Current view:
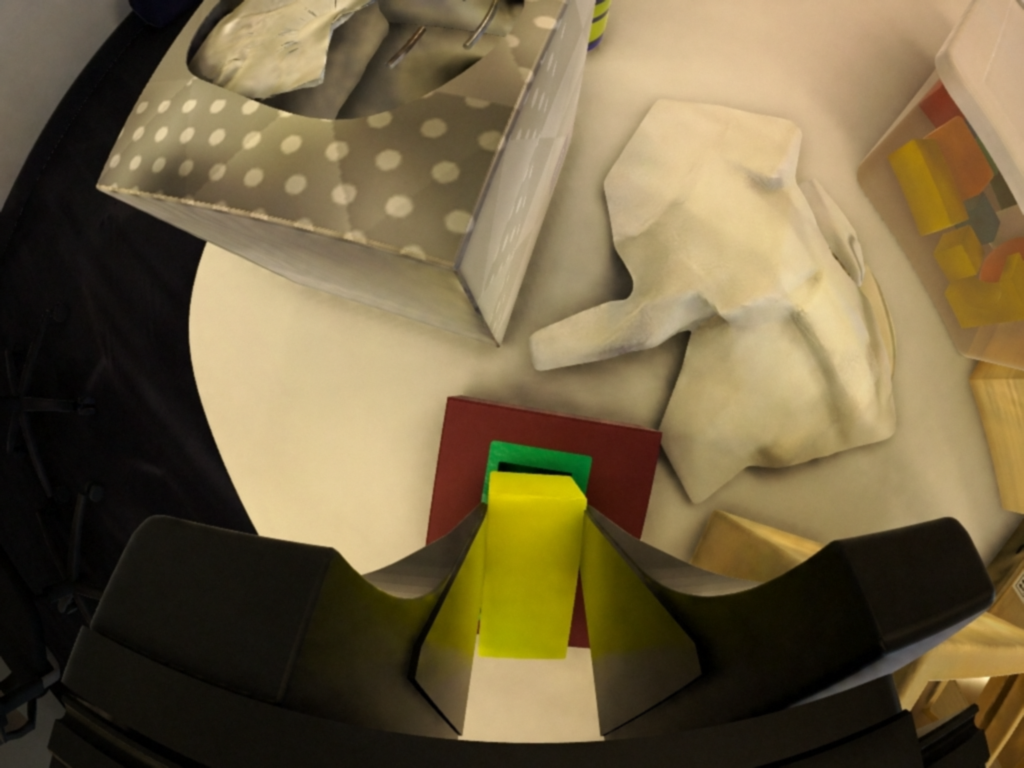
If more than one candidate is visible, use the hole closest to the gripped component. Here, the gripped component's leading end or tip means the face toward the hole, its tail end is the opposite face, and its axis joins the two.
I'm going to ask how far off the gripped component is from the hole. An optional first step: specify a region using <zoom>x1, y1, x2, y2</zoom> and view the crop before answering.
<zoom>380, 430, 670, 720</zoom>
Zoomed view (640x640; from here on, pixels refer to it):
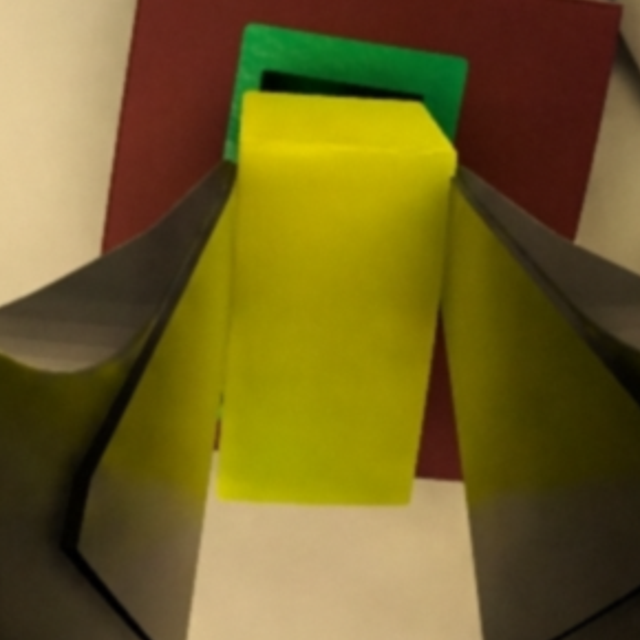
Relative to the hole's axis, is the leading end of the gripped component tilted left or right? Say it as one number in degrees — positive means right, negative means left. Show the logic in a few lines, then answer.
Leading end at [319, 261]
30 mm back along its center line: [331, 340]
If it were straight, that would be at [320, 334]
The difference has a component of 11.0 px right
At about 7.14 px/mm, that's 11.0 / 7.14 = 1.5 mm
Its tail end leans asin(1.5 / 30) = 3° that way, so its leading end points left
Answer: -3
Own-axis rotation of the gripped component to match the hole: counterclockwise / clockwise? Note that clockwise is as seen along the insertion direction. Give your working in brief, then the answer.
Across its leading end, its midline runs from [231, 256] to [404, 265]
Matched to the hole, that would run from [232, 249] to [403, 272]
So it's rolled about 5° counterclockwise
Answer: clockwise
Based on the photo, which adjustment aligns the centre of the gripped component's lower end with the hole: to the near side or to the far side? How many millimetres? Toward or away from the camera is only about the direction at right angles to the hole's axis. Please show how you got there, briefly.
Leading end at [319, 261], hole at [320, 248]
Gap along the axis ≈ 5.3 mm
Pushed straight in, it lands at [318, 251]
Its miss has a component of 2.5 px to the far side
Scale that way ≈ 5.3 px/mm
Offset = 2.5 / 5.3 = 0.5 mm
Answer: 0.5 mm to the near side
